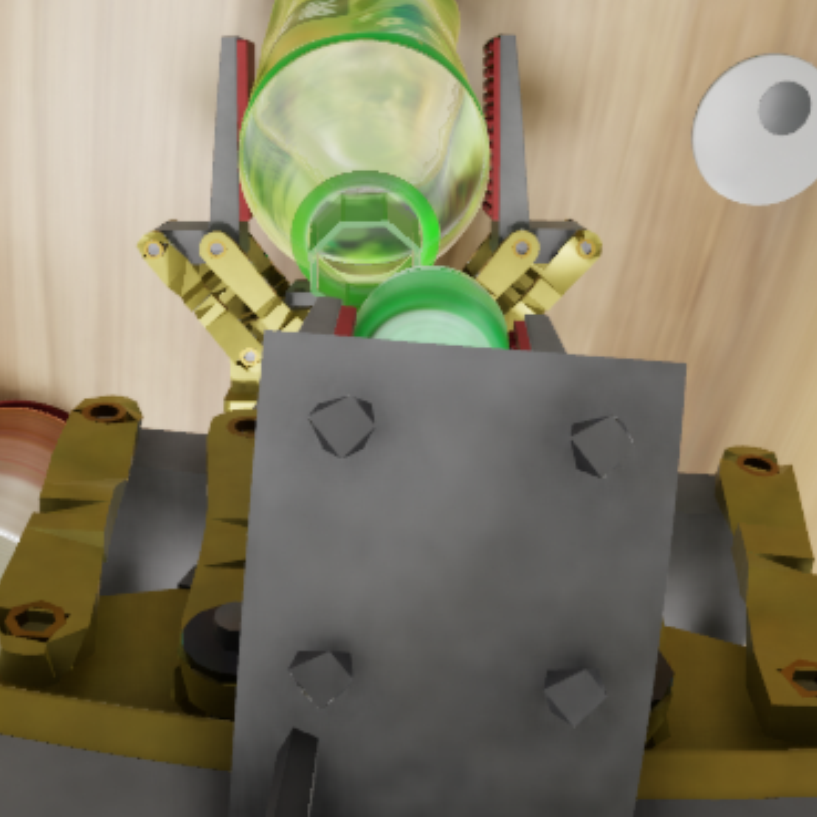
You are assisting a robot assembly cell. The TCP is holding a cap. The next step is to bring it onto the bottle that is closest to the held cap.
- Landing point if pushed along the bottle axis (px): (427, 298)
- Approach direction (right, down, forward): [0.01, -0.52, 0.85]

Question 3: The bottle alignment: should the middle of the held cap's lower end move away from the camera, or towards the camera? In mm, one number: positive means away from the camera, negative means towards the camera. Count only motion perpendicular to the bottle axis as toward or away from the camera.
-7

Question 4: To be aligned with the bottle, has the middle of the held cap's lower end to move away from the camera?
No

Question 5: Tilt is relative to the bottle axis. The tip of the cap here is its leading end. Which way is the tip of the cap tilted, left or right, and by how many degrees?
Right, 4.0 degrees
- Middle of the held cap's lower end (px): (430, 332)
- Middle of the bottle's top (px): (365, 271)

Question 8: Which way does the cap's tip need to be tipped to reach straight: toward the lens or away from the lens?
Toward the lens, by 9.3°.

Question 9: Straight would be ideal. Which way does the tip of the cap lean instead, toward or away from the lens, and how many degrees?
Away from the lens, 9.3°
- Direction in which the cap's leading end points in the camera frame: [0.09, -0.38, 0.92]
